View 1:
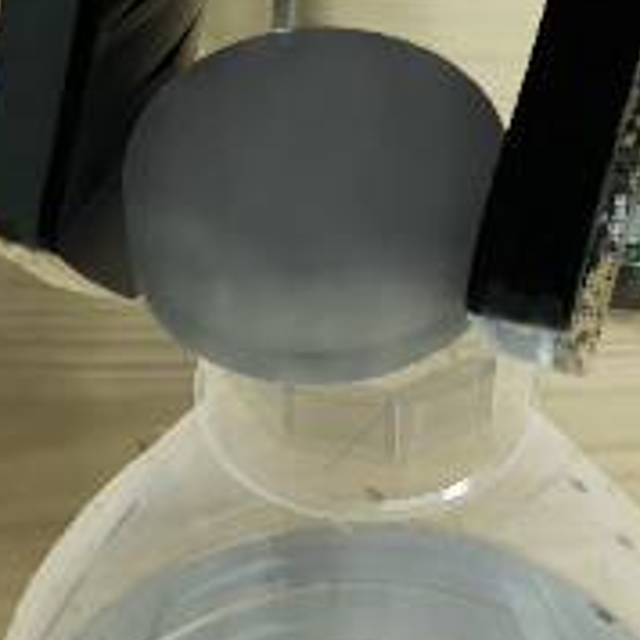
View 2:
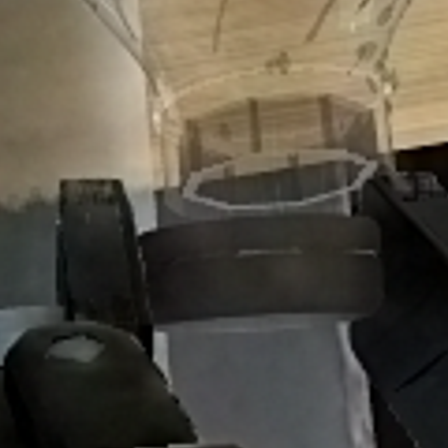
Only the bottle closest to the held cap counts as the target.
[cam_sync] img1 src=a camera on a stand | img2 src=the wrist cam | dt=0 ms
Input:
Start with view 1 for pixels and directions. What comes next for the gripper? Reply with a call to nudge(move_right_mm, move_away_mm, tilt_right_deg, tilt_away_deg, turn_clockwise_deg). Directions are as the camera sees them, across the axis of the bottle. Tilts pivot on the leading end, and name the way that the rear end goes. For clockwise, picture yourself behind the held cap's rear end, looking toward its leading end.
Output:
nudge(3.4, -0.1, 2, 8, 0)
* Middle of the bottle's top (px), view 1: (370, 300)
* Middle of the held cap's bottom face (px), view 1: (322, 240)
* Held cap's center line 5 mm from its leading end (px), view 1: (320, 190)
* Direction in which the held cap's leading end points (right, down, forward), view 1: [-0.02, 0.73, 0.68]
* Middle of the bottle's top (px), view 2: (278, 180)
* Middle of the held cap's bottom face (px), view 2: (250, 233)
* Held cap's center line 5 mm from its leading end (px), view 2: (253, 280)
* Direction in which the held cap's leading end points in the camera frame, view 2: [-0.05, -0.99, 0.10]
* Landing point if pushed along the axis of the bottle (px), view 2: (245, 184)
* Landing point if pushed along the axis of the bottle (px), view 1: (322, 298)

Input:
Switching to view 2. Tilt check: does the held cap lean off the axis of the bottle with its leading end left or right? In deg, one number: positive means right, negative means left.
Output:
1.8

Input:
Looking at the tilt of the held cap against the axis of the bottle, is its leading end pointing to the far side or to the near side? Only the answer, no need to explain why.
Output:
Near side

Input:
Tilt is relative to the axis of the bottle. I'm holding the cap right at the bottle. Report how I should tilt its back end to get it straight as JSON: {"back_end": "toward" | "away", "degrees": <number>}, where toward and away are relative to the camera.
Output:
{"back_end": "toward", "degrees": 8.0}
